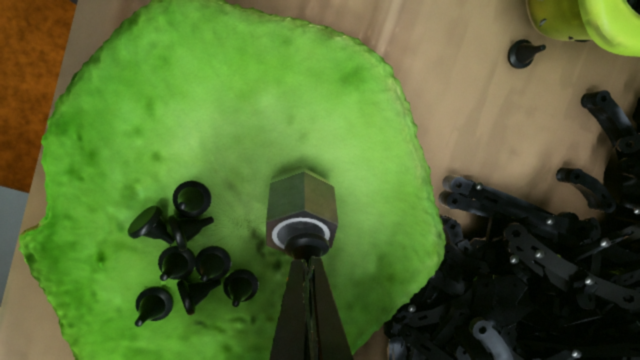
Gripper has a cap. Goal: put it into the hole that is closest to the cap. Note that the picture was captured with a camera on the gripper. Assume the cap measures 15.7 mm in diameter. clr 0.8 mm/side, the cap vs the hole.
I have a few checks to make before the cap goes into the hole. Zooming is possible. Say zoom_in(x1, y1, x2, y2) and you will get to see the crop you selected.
zoom_in(250, 190, 360, 300)
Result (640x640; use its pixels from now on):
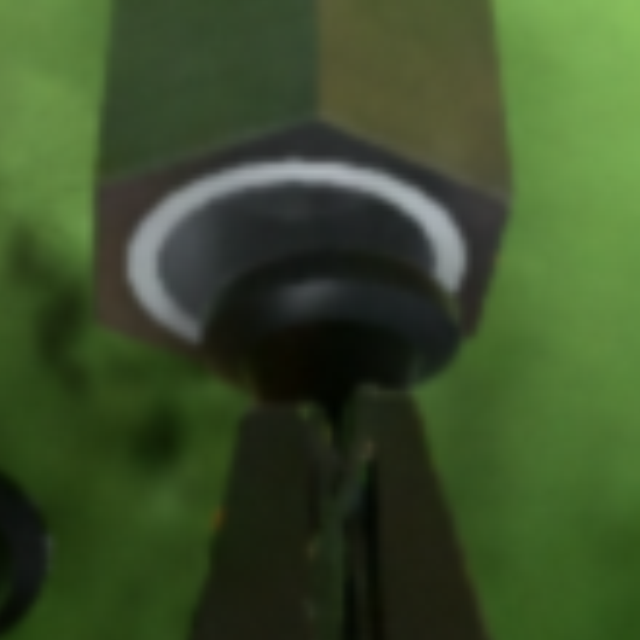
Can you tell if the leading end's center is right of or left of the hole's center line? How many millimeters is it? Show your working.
Leading end at (329, 307), hole at (297, 267)
Gap along the axis ≈ 2.8 mm
Pushed straight in, it lands at (328, 268)
Its miss has a component of 31.7 px right
Scale that way ≈ 16.06 px/mm
Offset = 31.7 / 16.06 = 2.0 mm
Answer: 2.0 mm right
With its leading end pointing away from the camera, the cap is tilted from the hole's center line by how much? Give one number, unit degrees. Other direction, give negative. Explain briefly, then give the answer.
If it were straight, the cap would be seen about 56° from end-on
It's seen about 61° from end-on
Its tail end leans 61 - 56 = 5° away from the camera, so its leading end points toward the camera
Answer: -5
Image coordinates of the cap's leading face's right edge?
(458, 303)
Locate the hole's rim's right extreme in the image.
(436, 264)
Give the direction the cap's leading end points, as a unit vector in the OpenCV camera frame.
[-0.05, -0.76, 0.65]
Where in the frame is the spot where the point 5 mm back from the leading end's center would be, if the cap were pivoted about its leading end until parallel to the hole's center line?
(330, 378)
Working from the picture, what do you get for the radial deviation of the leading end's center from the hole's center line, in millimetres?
2.0
